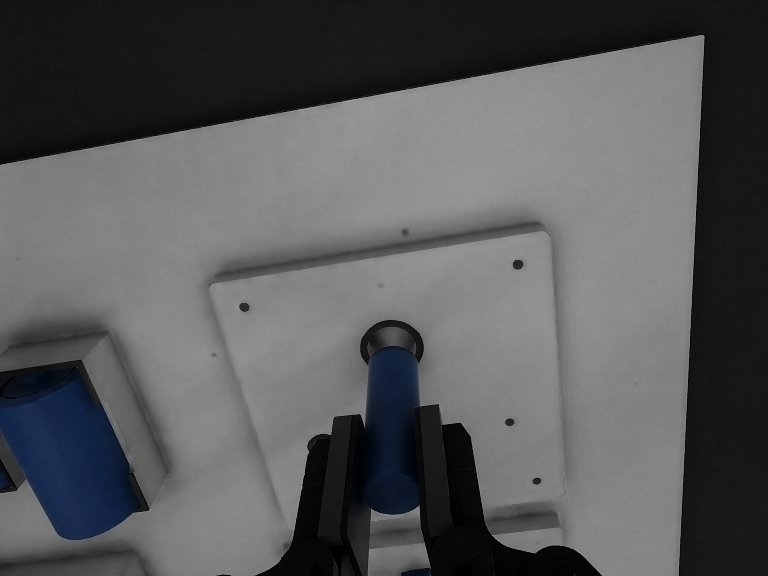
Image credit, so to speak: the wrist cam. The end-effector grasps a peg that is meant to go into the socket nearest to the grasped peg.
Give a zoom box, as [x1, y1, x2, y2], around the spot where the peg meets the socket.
[220, 280, 480, 540]
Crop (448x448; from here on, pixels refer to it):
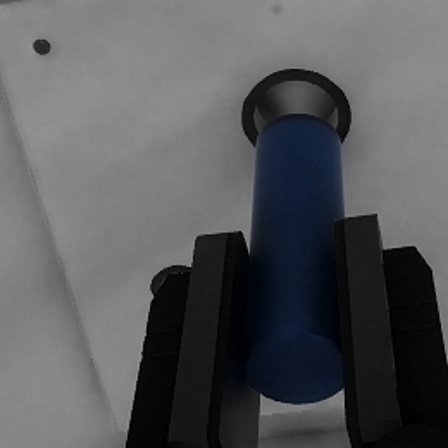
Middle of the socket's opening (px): (296, 117)
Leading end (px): (298, 145)
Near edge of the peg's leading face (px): (298, 111)
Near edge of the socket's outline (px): (296, 80)
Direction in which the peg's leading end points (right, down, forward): [0.02, -0.54, 0.84]
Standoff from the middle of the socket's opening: 10.9 mm
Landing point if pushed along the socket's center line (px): (298, 115)
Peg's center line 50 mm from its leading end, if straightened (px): (298, 333)
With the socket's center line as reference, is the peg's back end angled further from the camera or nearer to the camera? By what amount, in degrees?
Further, 9°
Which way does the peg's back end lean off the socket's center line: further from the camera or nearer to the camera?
Further
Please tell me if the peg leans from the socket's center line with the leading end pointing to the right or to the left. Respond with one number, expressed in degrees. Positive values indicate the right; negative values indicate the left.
0
